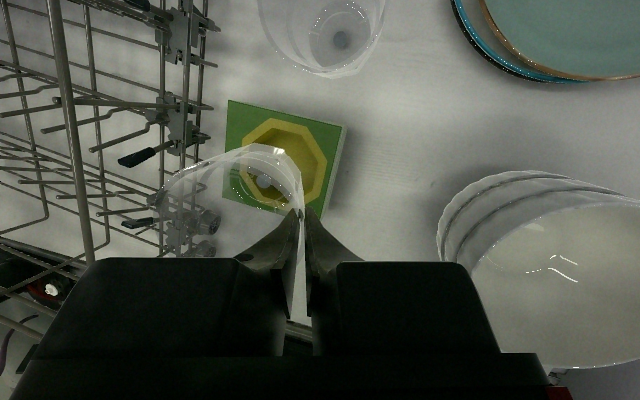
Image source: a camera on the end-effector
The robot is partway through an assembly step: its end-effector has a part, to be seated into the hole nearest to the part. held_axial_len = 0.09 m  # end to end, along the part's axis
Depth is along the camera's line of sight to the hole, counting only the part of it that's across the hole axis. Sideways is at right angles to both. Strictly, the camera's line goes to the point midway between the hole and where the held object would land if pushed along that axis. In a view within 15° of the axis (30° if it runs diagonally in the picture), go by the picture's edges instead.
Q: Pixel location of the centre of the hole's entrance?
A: (281, 167)
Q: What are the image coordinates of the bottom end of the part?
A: (265, 179)
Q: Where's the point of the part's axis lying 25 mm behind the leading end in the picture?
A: (258, 189)
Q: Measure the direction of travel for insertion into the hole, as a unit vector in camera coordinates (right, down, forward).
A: [0.22, -0.32, 0.92]
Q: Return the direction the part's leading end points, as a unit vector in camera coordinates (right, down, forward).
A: [-0.01, -0.43, 0.90]
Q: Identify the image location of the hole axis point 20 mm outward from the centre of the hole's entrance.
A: (272, 172)
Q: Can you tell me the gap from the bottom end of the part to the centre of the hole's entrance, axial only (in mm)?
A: 18.2
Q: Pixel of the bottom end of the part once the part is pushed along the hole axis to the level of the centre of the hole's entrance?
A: (273, 174)
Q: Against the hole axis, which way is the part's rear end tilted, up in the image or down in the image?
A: down
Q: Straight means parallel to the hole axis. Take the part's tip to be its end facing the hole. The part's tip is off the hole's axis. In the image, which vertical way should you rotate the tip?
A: Down
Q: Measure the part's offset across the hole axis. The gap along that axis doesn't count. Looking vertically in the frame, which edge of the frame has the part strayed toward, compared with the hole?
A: The bottom edge
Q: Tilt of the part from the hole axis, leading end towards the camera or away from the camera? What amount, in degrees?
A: 9 degrees away
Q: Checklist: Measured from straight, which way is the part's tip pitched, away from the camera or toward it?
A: The tip is pitched 9° away from the camera.
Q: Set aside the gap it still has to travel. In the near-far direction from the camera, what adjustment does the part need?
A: Move it nearer the camera.
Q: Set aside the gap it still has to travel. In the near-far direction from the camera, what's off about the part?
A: It's too far from the camera.
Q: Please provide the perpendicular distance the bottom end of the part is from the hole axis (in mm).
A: 11.1
